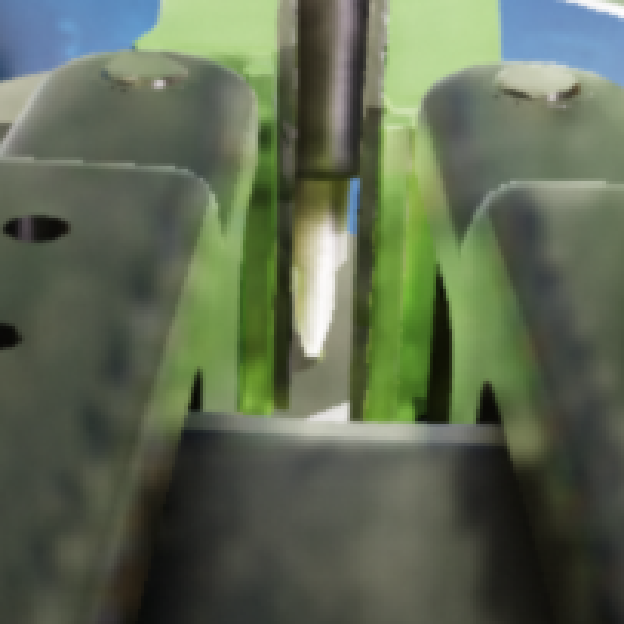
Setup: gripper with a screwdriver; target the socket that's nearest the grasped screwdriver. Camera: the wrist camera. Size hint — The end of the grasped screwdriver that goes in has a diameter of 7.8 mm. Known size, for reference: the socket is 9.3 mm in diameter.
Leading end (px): (311, 353)
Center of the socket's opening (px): (265, 349)
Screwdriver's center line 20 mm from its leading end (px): (325, 91)
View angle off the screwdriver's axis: 72.0°
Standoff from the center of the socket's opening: 5 mm
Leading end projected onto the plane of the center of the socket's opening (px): (308, 413)

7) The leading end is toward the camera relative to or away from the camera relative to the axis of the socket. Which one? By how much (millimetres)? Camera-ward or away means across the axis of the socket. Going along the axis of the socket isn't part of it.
Toward, 11 mm

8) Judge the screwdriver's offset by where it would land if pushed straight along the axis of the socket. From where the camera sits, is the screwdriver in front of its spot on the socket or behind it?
in front

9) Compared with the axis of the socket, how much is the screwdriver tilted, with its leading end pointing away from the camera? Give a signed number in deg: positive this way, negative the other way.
-7.1

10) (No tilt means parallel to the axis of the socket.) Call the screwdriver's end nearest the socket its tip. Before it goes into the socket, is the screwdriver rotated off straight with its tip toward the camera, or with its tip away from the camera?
It's rotated with its tip toward the camera.
